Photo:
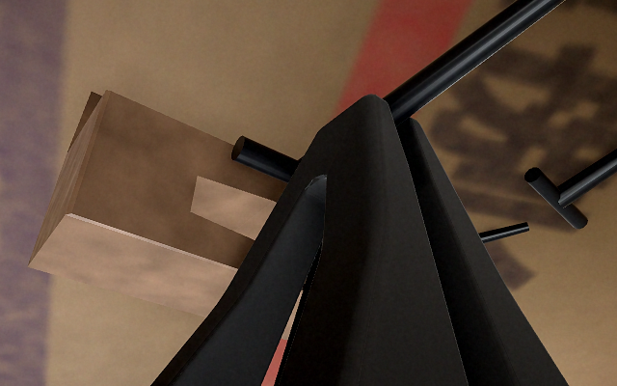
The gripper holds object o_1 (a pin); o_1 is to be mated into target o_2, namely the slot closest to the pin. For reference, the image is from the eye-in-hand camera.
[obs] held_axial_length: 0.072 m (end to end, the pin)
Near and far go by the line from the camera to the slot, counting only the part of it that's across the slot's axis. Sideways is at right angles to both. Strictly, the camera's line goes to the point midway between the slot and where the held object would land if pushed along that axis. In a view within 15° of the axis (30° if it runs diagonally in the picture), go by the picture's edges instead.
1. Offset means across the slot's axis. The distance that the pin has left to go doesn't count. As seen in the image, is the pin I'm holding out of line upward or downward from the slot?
upward

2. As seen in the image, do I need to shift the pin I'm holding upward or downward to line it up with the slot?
downward

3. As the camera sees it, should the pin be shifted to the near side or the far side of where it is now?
the near side
